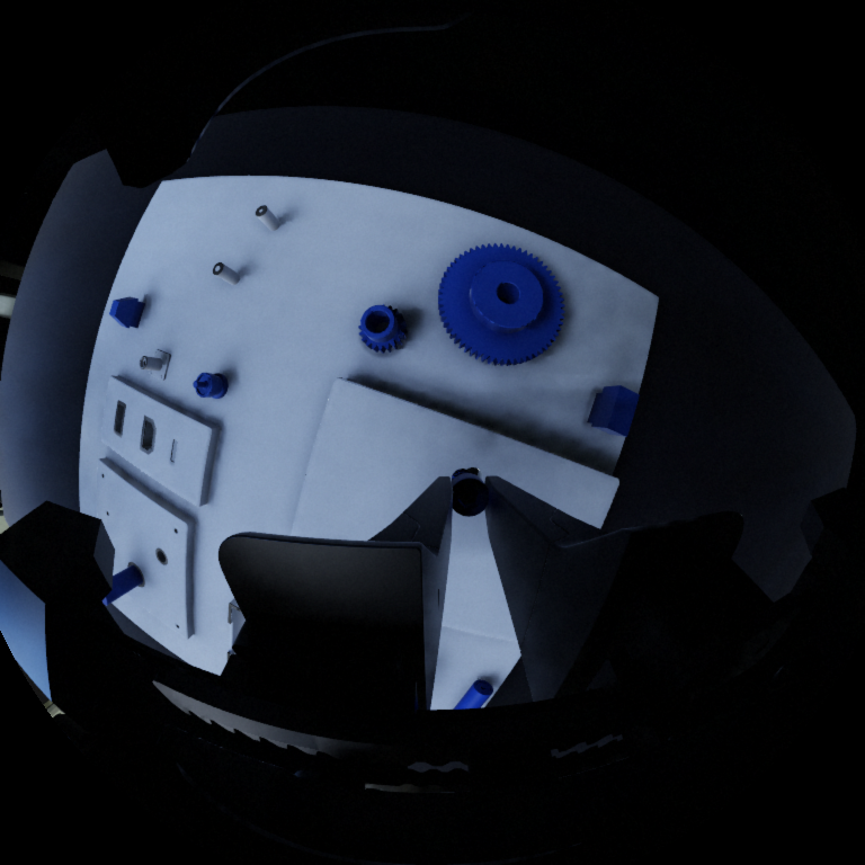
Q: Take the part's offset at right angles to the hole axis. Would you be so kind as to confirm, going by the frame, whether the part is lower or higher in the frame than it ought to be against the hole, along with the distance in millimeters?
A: Higher, 3.4 mm

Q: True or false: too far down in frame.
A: False

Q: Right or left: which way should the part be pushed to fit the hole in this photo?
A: It should be pushed to the right.

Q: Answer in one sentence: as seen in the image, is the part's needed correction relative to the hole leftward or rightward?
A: Its needed correction is rightward.

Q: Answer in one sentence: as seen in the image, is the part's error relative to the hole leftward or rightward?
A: Its error is leftward.
